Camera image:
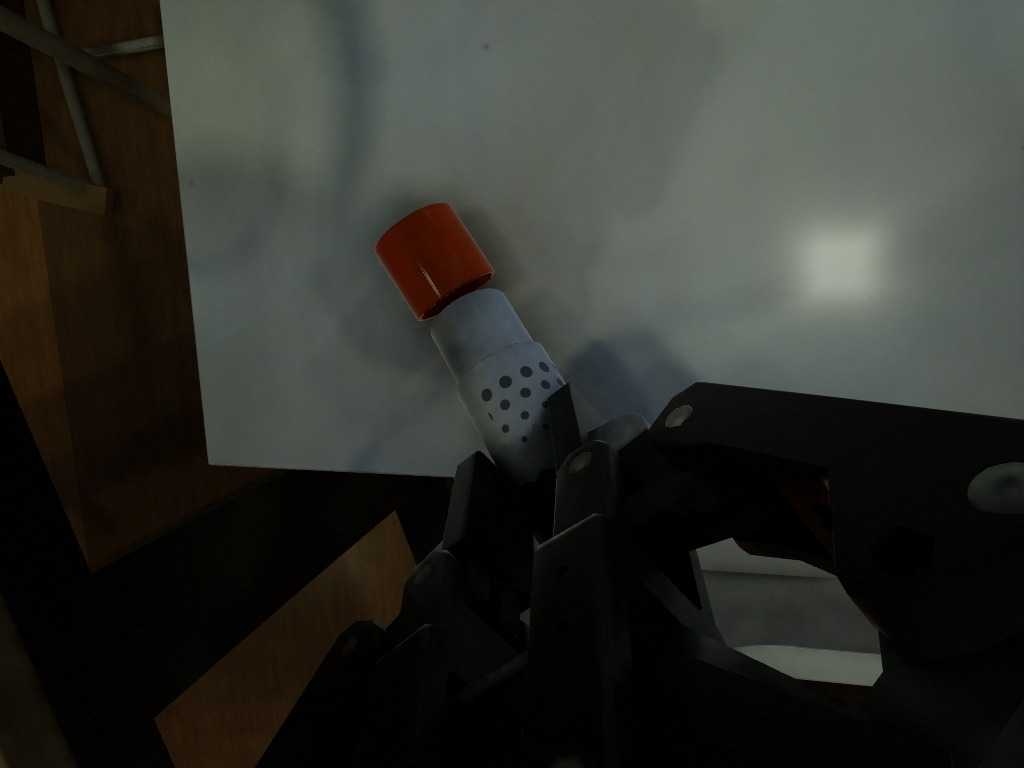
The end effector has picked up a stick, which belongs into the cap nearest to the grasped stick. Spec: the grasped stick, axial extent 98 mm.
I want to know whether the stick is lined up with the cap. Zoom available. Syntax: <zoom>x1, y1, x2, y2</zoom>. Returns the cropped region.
<zoom>310, 200, 620, 510</zoom>
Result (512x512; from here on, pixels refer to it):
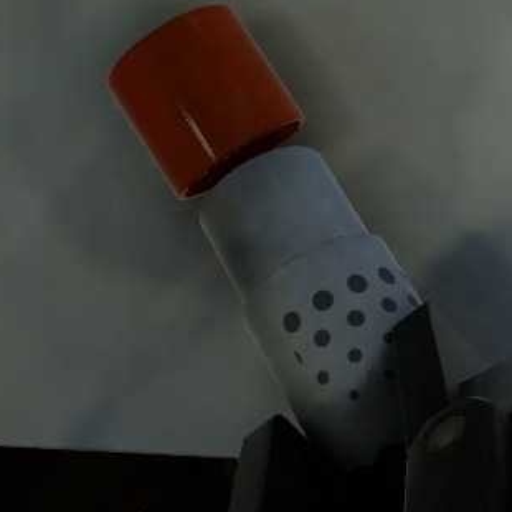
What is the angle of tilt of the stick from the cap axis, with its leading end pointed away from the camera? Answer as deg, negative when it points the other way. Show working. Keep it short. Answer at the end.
If it were straight, the stick would be seen about 84° from end-on
It's seen about 63° from end-on
Its rear end leans 84 - 63 = 21° towards the camera, so its leading end points away from the camera
Final answer: 21
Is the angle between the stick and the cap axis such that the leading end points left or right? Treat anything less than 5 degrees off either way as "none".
none
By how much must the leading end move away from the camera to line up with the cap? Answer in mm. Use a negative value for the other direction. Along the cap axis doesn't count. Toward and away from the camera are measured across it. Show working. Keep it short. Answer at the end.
Leading end at (261, 191), cap at (242, 159)
Gap along the axis ≈ 7.7 mm
Pushed straight in, it lands at (237, 153)
Its miss has a component of 7.9 px towards the camera
Scale that way ≈ 0.83 px/mm
Offset = 7.9 / 0.83 = 9.5 mm
Final answer: 9.5
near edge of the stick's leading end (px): (244, 162)
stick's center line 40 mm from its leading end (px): (376, 388)
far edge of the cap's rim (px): (247, 167)
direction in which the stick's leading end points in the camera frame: [-0.47, -0.81, 0.34]
